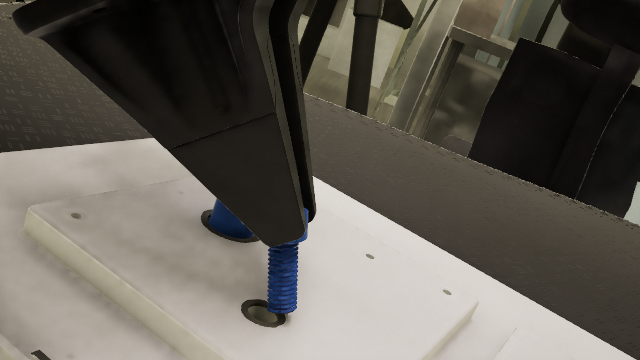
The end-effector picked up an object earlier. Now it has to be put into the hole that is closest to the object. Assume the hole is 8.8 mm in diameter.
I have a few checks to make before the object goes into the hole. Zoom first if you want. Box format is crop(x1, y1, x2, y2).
crop(220, 230, 350, 360)
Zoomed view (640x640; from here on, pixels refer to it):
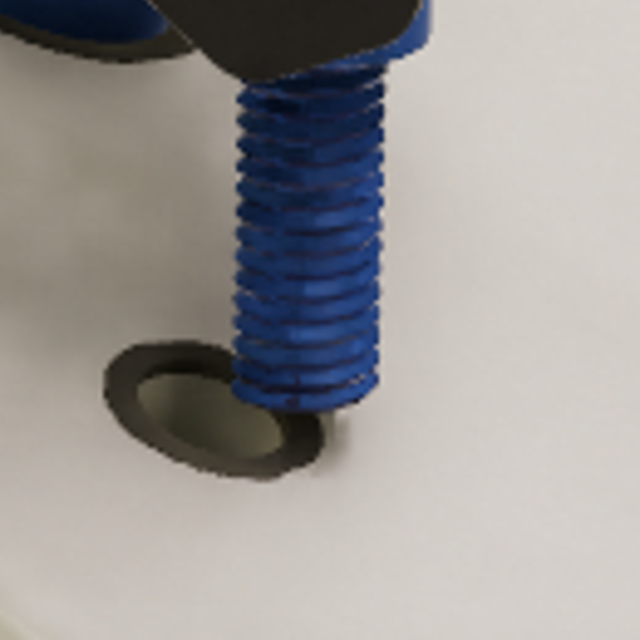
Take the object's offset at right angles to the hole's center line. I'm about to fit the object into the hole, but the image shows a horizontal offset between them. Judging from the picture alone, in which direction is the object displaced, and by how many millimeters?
Right, 4.4 mm.
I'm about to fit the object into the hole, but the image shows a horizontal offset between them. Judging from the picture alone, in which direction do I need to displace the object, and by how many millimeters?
Left, 4.4 mm.
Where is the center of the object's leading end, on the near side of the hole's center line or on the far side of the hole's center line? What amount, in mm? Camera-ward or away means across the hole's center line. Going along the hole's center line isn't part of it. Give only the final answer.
1.1 mm to the far side
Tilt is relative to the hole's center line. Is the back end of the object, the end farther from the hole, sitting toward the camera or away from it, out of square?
Away from it
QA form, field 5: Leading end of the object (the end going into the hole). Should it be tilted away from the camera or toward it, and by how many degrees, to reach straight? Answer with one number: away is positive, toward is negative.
9°
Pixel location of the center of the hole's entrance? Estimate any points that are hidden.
(213, 407)
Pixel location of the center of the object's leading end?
(305, 388)
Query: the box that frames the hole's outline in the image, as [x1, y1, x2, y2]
[137, 360, 288, 456]
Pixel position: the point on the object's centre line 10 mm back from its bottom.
(309, 216)
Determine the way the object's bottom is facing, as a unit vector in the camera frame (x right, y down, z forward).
[-0.03, 0.99, 0.16]
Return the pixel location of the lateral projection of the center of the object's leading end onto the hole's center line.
(227, 369)
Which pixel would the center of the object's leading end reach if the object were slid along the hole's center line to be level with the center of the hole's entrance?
(289, 427)
